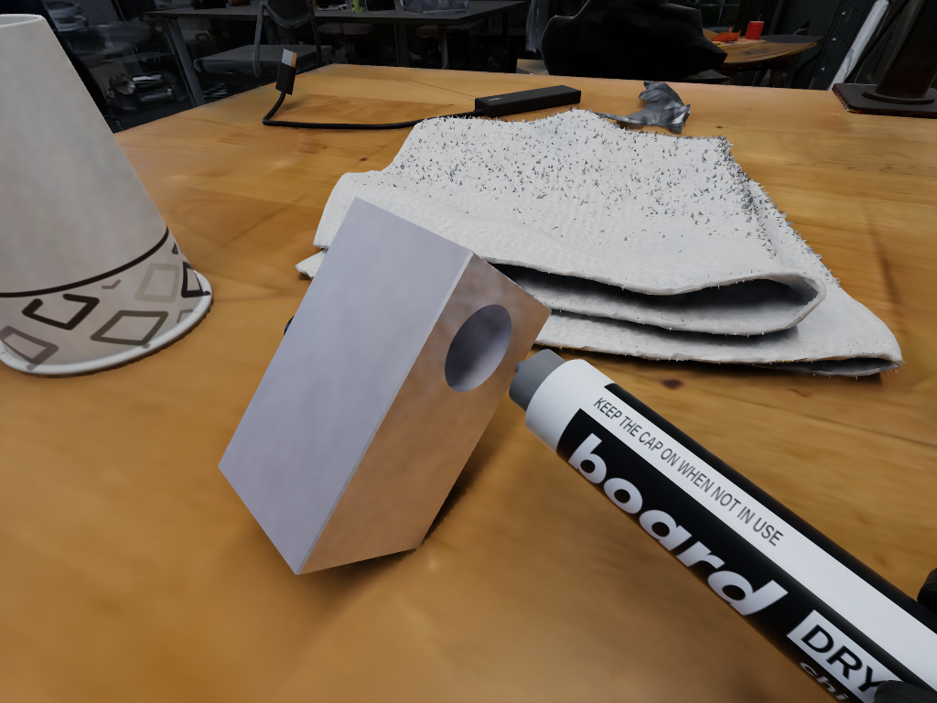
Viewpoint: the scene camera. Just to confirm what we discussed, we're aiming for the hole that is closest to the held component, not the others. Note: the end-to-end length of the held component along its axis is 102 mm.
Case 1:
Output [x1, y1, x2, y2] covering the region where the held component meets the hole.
[280, 80, 830, 630]
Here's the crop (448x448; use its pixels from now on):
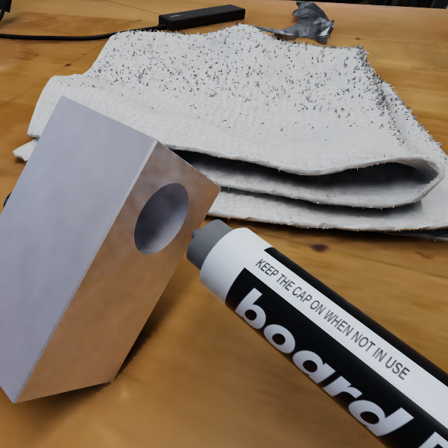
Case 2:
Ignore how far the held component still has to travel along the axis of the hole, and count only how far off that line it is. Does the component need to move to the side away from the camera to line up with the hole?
No
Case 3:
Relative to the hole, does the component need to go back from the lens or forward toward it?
Forward toward the lens, 11.9 mm.
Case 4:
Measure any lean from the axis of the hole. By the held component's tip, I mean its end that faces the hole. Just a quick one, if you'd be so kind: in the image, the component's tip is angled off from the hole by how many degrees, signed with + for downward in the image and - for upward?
-7°
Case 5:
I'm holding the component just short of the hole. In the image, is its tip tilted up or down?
Up
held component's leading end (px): (193, 231)
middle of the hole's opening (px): (162, 219)
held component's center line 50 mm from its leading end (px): (372, 375)
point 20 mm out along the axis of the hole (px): (230, 261)
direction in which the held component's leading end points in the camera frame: [-0.65, -0.55, 0.53]
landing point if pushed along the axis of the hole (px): (186, 227)
